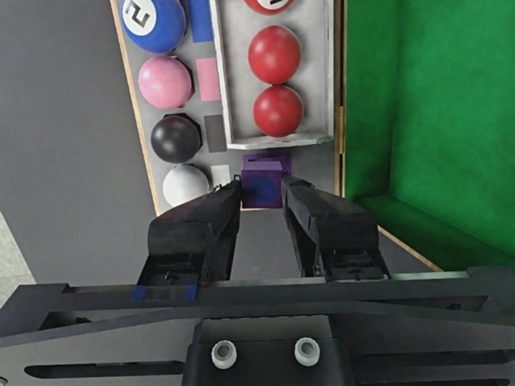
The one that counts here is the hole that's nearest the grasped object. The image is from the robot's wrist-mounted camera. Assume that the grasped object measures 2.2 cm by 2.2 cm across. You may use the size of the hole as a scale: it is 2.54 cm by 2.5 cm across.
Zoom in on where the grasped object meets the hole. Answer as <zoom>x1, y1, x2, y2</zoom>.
<zoom>220, 110, 320, 210</zoom>
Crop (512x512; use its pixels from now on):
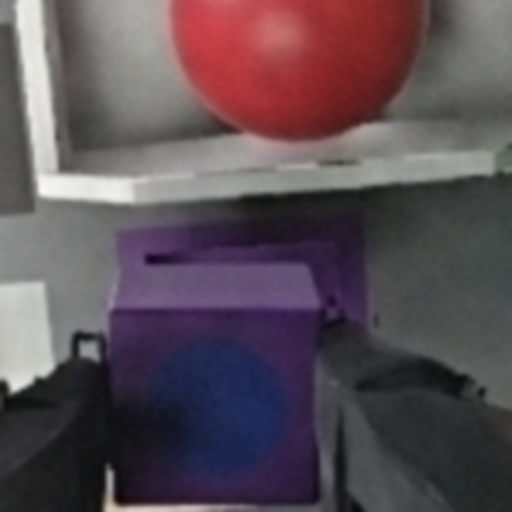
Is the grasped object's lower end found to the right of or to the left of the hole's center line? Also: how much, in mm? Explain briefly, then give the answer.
Leading end at [214, 354], hole at [246, 340]
Gap along the axis ≈ 21.2 mm
Pushed straight in, it lands at [216, 307]
Its miss has a component of 30.9 px to the left
Scale that way ≈ 7.59 px/mm
Offset = 30.9 / 7.59 = 4.1 mm
Answer: Left, 4.1 mm
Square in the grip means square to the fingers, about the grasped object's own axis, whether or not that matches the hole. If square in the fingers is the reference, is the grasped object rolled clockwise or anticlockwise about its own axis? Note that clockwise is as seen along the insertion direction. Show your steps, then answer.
Across its leading end, its midline runs from [121, 355] to [307, 353]
Square in the fingers, that would run from [121, 358] to [307, 349]
So it's rolled about 2° clockwise
Answer: Clockwise
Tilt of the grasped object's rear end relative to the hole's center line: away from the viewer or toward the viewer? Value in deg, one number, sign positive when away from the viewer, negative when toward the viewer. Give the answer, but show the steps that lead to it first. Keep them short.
Leading end at [214, 354]
20 mm back along its center line: [215, 404]
If it were straight, that would be at [211, 408]
The difference has a component of 4.2 px toward the viewer
At about 8.95 px/mm, that's 4.2 / 8.95 = 0.5 mm
Its rear end leans asin(0.5 / 20) = 1° that way, so its leading end points away from the viewer
Answer: -1
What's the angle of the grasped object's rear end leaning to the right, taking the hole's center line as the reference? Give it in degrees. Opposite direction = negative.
1
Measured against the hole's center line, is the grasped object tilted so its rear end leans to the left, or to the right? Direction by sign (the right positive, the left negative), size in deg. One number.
1
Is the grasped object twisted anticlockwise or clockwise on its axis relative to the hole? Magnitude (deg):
Clockwise, 3 deg
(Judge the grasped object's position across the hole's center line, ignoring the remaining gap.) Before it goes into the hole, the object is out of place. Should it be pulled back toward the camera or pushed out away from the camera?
Pushed out
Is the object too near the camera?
Yes
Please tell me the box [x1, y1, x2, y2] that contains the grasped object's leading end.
[118, 261, 308, 443]
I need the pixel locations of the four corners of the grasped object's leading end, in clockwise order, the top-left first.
[118, 263], [308, 261], [306, 441], [123, 443]
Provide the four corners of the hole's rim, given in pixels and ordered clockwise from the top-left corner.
[143, 253], [339, 241], [346, 423], [158, 434]
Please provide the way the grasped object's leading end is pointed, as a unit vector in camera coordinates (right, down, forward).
[0.01, -0.31, 0.95]
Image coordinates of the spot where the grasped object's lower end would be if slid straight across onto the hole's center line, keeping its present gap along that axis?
[248, 389]
